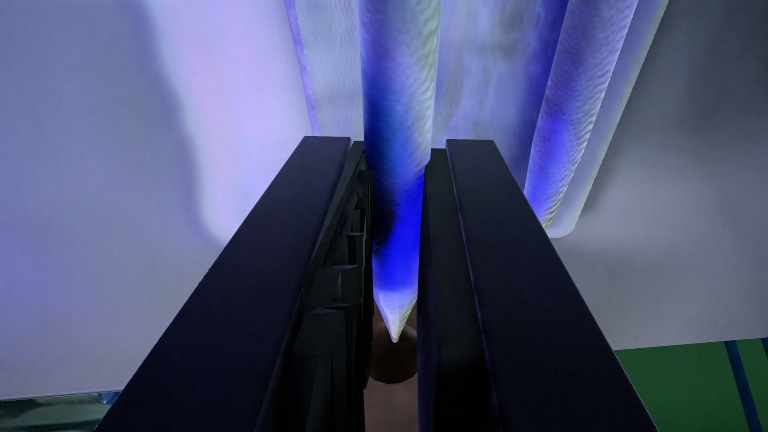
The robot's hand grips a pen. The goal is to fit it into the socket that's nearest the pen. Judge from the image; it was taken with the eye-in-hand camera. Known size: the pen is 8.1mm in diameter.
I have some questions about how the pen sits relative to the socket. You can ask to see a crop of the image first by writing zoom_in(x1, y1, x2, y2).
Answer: zoom_in(330, 230, 510, 410)
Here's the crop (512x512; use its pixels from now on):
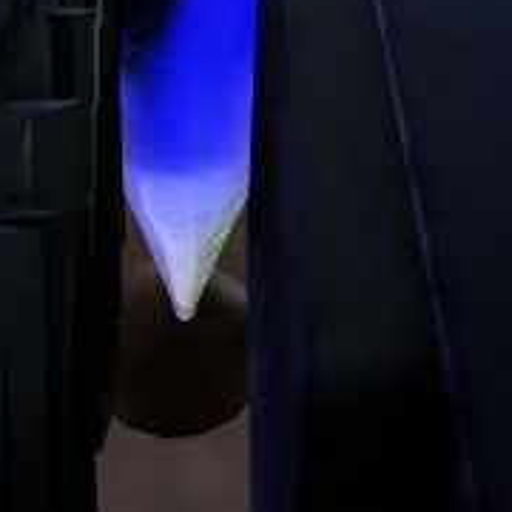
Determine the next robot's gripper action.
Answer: It's lined up and straight, so slide it straight in.
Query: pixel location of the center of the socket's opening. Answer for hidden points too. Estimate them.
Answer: [174, 345]
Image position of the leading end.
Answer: [184, 312]
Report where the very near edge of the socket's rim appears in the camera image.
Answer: [177, 439]
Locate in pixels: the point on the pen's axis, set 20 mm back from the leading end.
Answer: [186, 166]
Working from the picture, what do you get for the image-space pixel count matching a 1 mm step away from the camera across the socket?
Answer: 13.5
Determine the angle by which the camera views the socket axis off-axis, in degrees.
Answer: 24 deg
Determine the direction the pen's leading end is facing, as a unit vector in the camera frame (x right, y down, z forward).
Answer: [0.01, 0.60, 0.80]
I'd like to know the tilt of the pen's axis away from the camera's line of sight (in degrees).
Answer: 25 deg
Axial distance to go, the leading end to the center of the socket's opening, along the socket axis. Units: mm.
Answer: 2 mm
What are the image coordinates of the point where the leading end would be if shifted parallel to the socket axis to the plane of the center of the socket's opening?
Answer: [185, 322]
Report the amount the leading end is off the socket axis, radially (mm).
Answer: 2 mm
